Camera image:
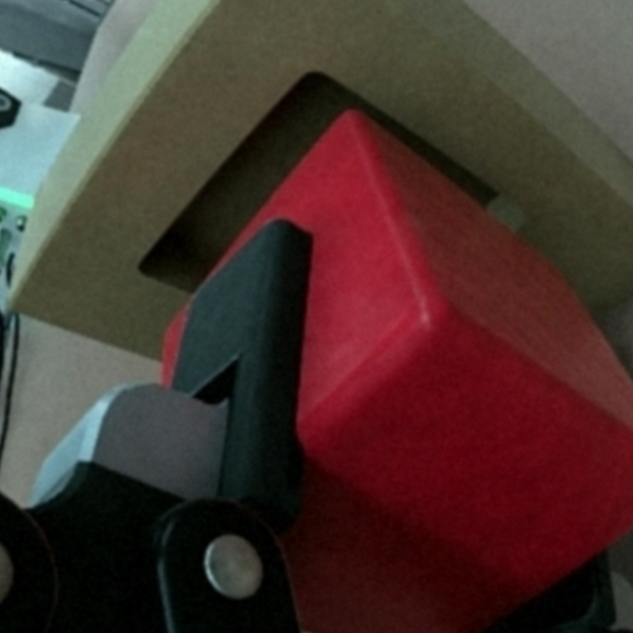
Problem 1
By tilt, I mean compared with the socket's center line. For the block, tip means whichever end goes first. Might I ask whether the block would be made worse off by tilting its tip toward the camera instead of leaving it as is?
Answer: No
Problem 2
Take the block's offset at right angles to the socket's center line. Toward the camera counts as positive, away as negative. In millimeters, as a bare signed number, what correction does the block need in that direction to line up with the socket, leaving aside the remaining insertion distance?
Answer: 1.0
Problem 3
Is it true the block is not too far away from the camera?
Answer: No
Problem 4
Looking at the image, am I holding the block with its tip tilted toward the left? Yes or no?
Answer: Yes
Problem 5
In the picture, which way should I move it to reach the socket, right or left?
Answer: left
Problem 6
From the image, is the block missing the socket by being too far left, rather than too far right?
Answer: No
